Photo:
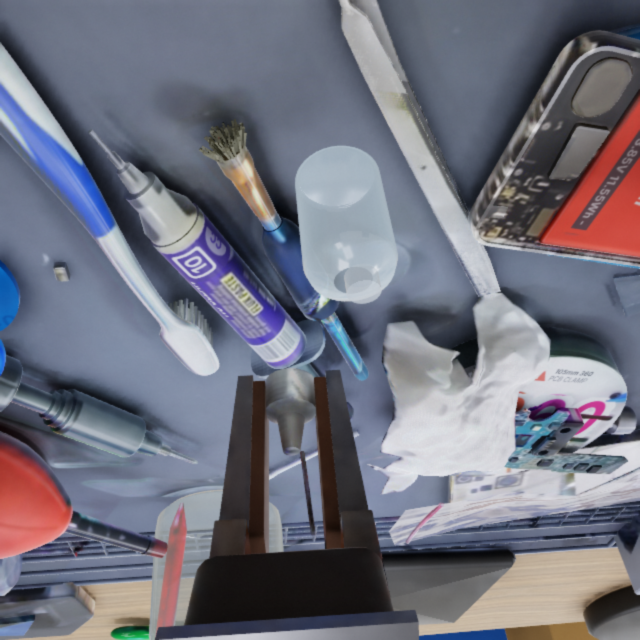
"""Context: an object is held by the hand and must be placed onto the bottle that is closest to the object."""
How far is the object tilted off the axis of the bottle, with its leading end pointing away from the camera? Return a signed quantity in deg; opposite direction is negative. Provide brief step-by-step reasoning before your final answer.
If it were straight, the object would be seen about 55° from end-on
It's seen about 55° from end-on
Its rear end leans 55 - 55 = 0°
Answer: 0

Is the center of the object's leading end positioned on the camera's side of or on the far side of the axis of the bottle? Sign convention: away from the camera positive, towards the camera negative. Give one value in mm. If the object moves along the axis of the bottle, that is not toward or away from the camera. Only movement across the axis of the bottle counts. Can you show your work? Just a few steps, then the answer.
Leading end at (290, 383), bottle at (364, 292)
Gap along the axis ≈ 23.6 mm
Pushed straight on, it lands at (284, 313)
Its miss has a component of 10.2 px away from the camera
Scale that way ≈ 2.37 px/mm
Offset = 10.2 / 2.37 = 4.3 mm
Answer: 4.3

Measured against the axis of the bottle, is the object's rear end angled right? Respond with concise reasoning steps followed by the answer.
Leading end at (290, 383)
30 mm back along its center line: (292, 490)
If it were straight, that would be at (299, 490)
The difference has a component of 7.2 px left
At about 4.36 px/mm, that's 7.2 / 4.36 = 1.7 mm
Its rear end leans asin(1.7 / 30) = 3° that way, so its leading end points right
Answer: no

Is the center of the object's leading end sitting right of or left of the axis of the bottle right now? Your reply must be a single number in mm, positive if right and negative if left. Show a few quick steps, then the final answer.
Leading end at (290, 383), bottle at (364, 292)
Gap along the axis ≈ 23.6 mm
Pushed straight on, it lands at (284, 313)
Its miss has a component of 81.8 px left
Scale that way ≈ 3.62 px/mm
Offset = 81.8 / 3.62 = 22.6 mm
Answer: -22.6
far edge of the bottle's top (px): (364, 303)
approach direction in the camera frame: [-0.10, -0.76, 0.64]
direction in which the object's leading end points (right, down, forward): [-0.04, -0.76, 0.64]
